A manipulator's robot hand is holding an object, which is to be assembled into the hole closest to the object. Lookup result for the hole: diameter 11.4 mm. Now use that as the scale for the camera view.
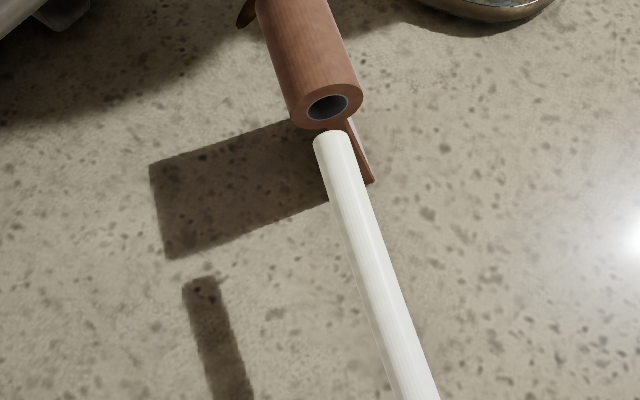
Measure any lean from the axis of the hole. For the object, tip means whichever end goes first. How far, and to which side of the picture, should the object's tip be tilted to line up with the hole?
2.7° to the left

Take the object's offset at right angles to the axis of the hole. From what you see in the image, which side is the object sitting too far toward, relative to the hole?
The left

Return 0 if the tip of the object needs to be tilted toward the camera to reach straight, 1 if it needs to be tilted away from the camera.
1

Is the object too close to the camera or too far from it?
Too close

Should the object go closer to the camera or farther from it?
Farther
